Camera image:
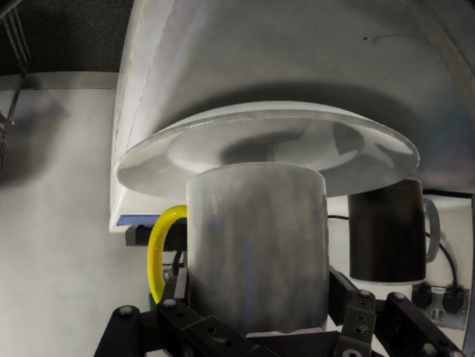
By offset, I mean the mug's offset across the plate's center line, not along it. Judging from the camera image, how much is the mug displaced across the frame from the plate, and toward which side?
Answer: 7.6 mm toward the left
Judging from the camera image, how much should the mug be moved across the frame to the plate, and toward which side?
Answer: 7.6 mm toward the right
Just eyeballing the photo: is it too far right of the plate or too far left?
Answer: It's too far left.
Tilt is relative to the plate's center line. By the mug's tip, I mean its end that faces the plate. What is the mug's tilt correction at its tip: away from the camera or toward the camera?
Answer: The tip needs 2° toward the camera.
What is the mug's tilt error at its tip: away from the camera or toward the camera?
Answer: The tip is off by 2° away from the camera.
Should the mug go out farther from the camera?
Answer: Yes
